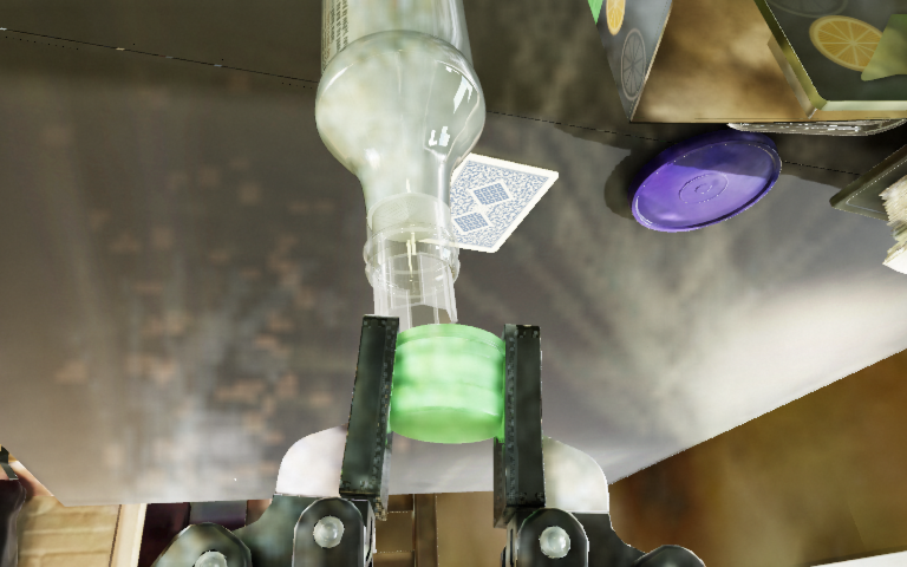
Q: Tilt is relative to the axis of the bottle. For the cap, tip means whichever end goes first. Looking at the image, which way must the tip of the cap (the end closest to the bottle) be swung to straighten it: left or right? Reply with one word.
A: left

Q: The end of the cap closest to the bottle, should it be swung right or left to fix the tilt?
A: It should be swung left.

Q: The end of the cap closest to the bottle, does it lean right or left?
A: It leans right.

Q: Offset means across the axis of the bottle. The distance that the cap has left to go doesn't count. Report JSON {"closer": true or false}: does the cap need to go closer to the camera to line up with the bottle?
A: {"closer": false}

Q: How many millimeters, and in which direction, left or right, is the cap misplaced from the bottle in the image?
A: 7 mm, right
